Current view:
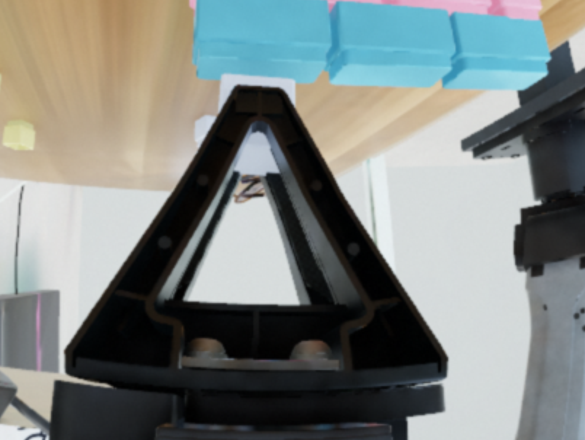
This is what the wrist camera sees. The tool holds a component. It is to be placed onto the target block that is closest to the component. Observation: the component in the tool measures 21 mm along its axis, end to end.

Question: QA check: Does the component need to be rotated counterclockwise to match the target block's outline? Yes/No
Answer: No
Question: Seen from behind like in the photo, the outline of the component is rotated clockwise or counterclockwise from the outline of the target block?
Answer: counterclockwise
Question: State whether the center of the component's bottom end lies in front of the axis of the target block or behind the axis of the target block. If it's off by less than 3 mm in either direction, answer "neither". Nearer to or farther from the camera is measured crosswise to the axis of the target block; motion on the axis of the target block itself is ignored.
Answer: In front
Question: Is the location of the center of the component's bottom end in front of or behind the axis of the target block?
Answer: In front
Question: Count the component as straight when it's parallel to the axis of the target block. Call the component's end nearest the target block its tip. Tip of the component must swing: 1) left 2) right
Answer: 1
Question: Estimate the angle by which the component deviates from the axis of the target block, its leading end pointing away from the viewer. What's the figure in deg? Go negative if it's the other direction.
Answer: 14
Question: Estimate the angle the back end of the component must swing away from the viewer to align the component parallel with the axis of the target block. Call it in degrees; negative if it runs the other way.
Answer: 14
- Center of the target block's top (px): [260, 71]
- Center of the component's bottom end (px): [255, 96]
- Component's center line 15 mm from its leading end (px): [253, 142]
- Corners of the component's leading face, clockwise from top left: [221, 72], [295, 78], [285, 116], [218, 111]
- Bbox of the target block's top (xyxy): [195, 56, 329, 84]
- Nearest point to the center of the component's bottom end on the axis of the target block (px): [260, 100]
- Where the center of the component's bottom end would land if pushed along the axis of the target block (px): [254, 66]
